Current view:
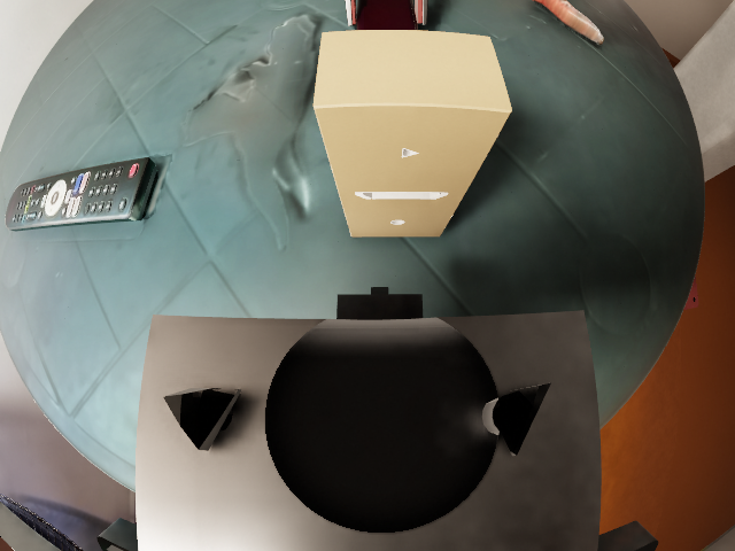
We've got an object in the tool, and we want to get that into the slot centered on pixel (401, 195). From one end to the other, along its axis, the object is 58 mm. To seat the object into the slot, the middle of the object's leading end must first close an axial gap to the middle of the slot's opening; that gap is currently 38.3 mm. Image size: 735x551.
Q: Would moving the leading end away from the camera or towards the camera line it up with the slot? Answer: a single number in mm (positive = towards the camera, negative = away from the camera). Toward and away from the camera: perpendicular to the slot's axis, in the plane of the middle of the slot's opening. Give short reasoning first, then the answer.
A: Leading end at (379, 287), slot at (401, 195)
Gap along the axis ≈ 38.3 mm
Pushed straight in, it lands at (378, 186)
Its miss has a component of 9.8 px towards the camera
Scale that way ≈ 1.07 px/mm
Offset = 9.8 / 1.07 = 9.2 mm
Final answer: -9.2
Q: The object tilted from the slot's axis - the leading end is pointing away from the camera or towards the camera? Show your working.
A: If it were straight, the object would be seen about 82° from end-on
It's seen about 72° from end-on
Its back end leans 82 - 72 = 10° towards the camera, so its leading end points away from the camera
Final answer: away
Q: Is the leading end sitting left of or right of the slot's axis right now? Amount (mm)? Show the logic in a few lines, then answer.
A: Leading end at (379, 287), slot at (401, 195)
Gap along the axis ≈ 38.3 mm
Pushed straight in, it lands at (378, 186)
Its miss has a component of 22.5 px left
Scale that way ≈ 2.58 px/mm
Offset = 22.5 / 2.58 = 8.7 mm
Final answer: left, 8.7 mm
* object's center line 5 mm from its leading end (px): (379, 301)
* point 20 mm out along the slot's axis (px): (403, 243)
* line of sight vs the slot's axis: 66 degrees
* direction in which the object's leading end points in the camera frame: [0.01, -0.94, 0.34]
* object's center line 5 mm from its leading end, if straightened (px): (379, 302)
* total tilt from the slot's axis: 10 degrees
